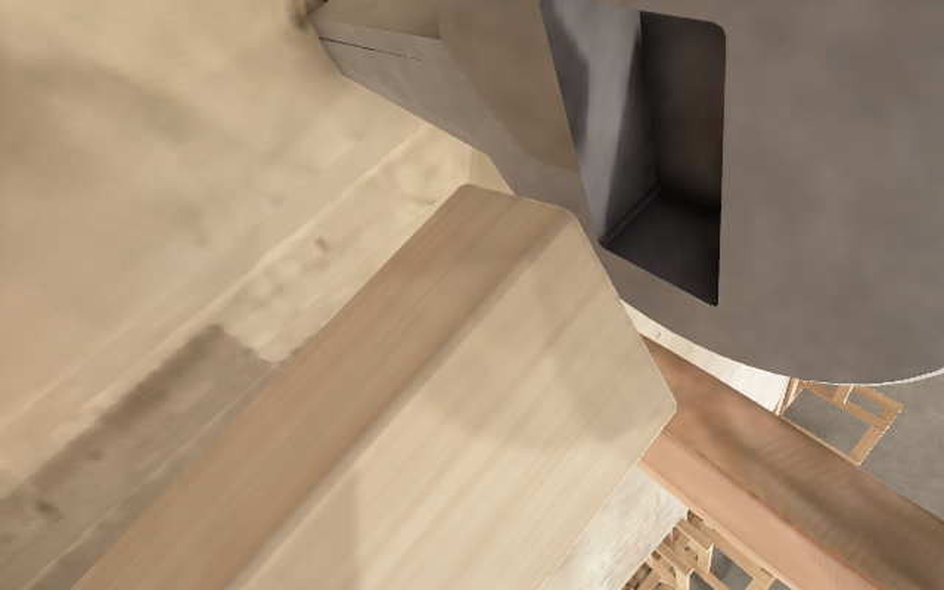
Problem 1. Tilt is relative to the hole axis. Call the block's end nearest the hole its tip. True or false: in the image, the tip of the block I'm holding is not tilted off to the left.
False
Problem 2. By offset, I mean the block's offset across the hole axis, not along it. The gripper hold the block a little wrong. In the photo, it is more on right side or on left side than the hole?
Right side
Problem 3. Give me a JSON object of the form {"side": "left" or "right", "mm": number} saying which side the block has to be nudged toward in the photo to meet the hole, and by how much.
{"side": "left", "mm": 6.9}
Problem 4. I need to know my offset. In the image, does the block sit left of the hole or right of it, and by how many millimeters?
Right of it, 6.9 mm
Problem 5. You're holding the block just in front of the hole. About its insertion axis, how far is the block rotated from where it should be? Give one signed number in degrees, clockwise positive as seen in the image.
-13°
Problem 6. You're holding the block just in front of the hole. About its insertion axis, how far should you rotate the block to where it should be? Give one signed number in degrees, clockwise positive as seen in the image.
+13°
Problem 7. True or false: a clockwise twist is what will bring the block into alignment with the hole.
True
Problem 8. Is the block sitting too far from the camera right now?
Yes
